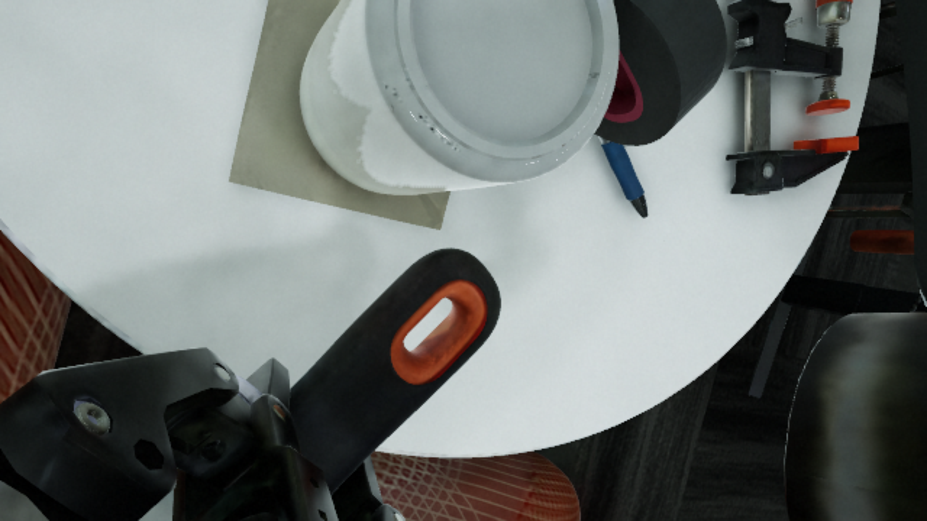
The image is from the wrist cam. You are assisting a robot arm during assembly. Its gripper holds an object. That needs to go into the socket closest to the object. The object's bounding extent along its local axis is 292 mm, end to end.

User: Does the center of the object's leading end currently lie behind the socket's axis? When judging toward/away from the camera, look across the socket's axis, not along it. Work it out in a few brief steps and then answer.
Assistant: Leading end at (484, 267), socket at (599, 72)
Gap along the axis ≈ 90.8 mm
Pushed straight in, it lands at (645, 115)
Its miss has a component of 6.0 px toward the viewer
Scale that way ≈ 1.67 px/mm
Offset = 6.0 / 1.67 = 3.6 mm
Answer: no
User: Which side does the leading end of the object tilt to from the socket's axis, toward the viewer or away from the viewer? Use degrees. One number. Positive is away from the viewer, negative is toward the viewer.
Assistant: -4
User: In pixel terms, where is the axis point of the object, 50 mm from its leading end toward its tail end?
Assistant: (377, 366)
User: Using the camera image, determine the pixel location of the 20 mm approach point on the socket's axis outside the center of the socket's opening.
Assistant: (566, 101)
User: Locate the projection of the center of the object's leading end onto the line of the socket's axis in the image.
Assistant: (435, 217)
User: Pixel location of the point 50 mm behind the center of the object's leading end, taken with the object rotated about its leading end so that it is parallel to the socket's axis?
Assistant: (378, 368)
